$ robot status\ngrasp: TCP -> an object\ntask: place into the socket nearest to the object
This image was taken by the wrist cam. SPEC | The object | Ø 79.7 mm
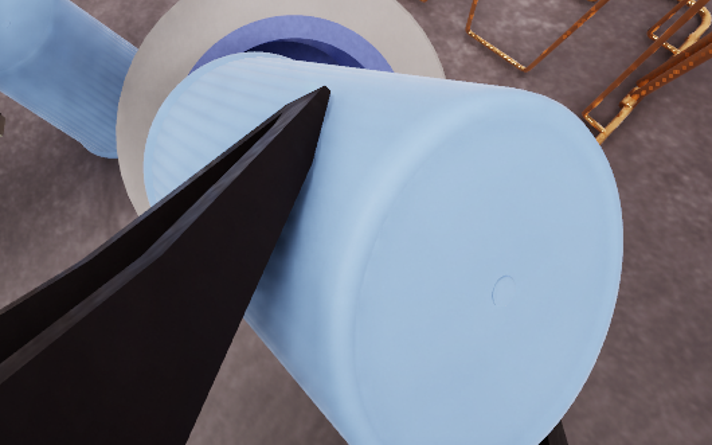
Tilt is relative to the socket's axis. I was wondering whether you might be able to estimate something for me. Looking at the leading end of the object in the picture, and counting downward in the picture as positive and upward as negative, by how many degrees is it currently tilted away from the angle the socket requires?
+4°
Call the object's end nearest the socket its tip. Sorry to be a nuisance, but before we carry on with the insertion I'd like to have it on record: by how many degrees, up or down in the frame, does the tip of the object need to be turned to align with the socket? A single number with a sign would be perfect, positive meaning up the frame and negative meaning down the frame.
+4°
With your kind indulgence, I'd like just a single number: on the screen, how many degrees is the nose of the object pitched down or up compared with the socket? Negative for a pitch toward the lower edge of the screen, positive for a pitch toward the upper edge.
-4°
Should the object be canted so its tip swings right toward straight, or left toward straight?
Right
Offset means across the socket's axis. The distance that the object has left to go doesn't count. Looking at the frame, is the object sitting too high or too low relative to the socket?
Too low
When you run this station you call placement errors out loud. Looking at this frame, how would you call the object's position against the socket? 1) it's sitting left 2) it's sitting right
1
